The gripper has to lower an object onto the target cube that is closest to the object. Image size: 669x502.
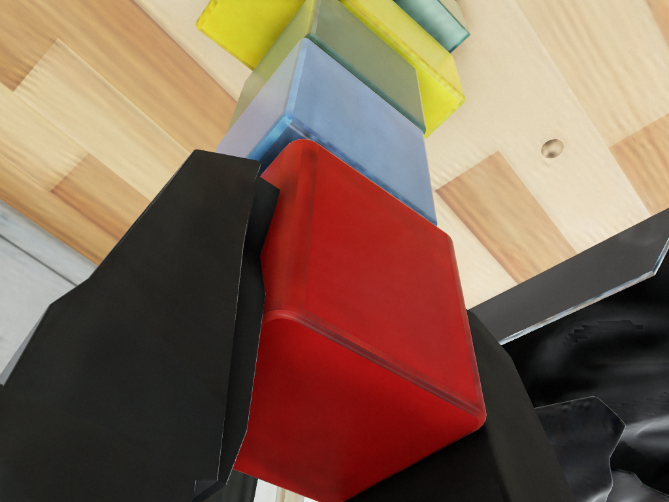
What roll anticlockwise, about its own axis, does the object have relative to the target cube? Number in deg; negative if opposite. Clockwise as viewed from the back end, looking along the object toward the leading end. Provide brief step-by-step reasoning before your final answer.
Across its leading end, its midline runs from (238, 198) to (394, 293)
Matched to the target cube, that would run from (239, 197) to (394, 294)
So it's rolled about 1° anticlockwise
Final answer: 1
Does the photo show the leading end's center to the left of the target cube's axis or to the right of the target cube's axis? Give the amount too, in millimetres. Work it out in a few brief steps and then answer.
Leading end at (322, 249), target cube at (306, 235)
Gap along the axis ≈ 2.7 mm
Pushed straight on, it lands at (323, 237)
Its miss has a component of 16.7 px to the right
Scale that way ≈ 6.52 px/mm
Offset = 16.7 / 6.52 = 2.6 mm
Final answer: 2.6 mm right
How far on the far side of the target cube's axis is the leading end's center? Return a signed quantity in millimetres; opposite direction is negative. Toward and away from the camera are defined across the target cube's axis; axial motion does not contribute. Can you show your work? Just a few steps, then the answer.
Leading end at (322, 249), target cube at (306, 235)
Gap along the axis ≈ 2.7 mm
Pushed straight on, it lands at (323, 237)
Its miss has a component of 1.0 px further from the camera
Scale that way ≈ 5.07 px/mm
Offset = 1.0 / 5.07 = 0.2 mm
Final answer: 0.2
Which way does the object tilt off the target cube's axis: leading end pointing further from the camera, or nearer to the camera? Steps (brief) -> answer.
If it were straight, the object would be seen about 40° from end-on
It's seen about 42° from end-on
Its back end leans 42 - 40 = 2° further from the camera, so its leading end points nearer to the camera
Final answer: nearer
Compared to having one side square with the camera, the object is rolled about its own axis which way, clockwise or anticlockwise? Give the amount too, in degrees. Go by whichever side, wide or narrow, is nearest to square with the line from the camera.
35° clockwise
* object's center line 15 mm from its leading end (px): (316, 325)
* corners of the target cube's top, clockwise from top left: (285, 112), (442, 228), (322, 326), (176, 241)
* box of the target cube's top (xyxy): [176, 112, 442, 326]
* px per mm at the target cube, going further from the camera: 5.1
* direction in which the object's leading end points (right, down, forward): [0.03, -0.67, 0.75]
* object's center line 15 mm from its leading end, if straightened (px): (315, 323)
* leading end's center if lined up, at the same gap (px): (305, 246)
